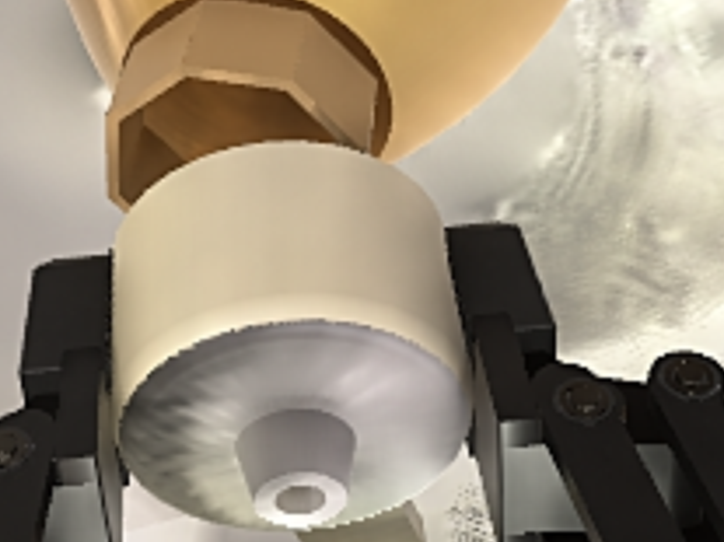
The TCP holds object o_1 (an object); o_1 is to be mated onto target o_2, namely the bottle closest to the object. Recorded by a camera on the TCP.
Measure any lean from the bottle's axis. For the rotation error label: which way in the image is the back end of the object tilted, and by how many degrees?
Right, 13°
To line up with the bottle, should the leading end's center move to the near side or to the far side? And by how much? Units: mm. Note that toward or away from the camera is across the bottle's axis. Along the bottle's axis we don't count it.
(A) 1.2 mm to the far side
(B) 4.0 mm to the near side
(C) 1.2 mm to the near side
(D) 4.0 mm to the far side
B
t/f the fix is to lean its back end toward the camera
true
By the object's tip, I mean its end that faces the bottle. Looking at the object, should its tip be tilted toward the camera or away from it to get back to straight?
away
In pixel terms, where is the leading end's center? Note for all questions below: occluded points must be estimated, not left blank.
(278, 252)
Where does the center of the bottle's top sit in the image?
(232, 175)
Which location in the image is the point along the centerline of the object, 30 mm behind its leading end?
(298, 491)
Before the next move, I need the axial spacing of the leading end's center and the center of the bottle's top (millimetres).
5.8 mm
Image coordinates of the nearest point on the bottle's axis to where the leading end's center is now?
(223, 210)
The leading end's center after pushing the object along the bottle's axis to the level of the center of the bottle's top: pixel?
(286, 216)
